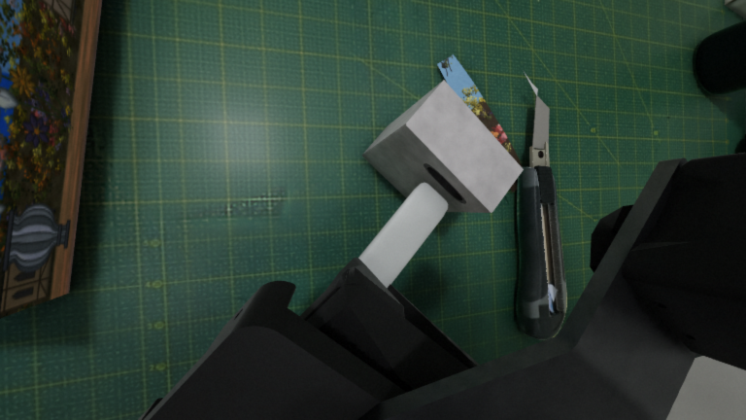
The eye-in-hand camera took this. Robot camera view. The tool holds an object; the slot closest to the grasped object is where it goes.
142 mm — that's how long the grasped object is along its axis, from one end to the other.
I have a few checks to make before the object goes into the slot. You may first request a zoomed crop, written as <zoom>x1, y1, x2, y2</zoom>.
<zoom>340, 130, 500, 290</zoom>
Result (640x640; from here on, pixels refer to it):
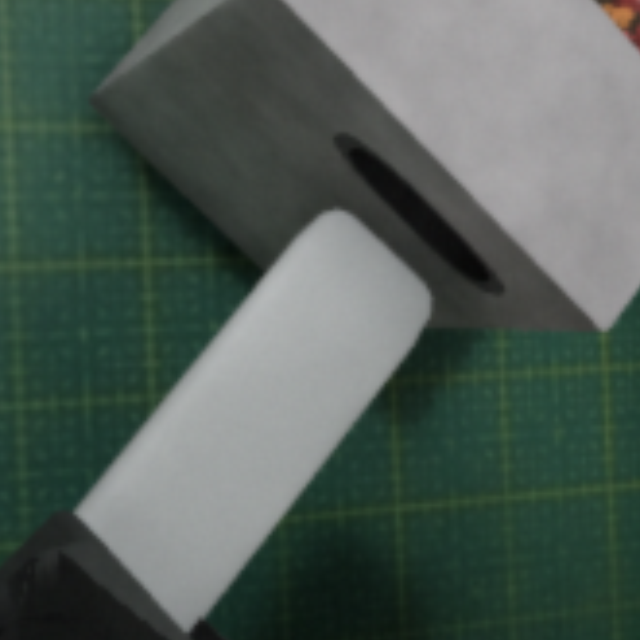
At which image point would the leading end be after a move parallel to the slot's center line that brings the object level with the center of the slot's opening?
[403, 231]
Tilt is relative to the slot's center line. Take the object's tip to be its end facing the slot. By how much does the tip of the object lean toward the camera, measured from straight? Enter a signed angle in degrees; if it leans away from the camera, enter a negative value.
4°
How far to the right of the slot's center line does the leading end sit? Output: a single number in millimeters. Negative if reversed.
-0.6
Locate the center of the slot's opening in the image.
[419, 216]
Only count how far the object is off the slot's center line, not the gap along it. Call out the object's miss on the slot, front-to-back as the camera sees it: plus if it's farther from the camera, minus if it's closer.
+7.6 mm
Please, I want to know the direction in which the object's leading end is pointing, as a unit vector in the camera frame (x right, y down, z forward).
[0.63, -0.77, 0.12]
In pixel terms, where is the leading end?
[388, 249]
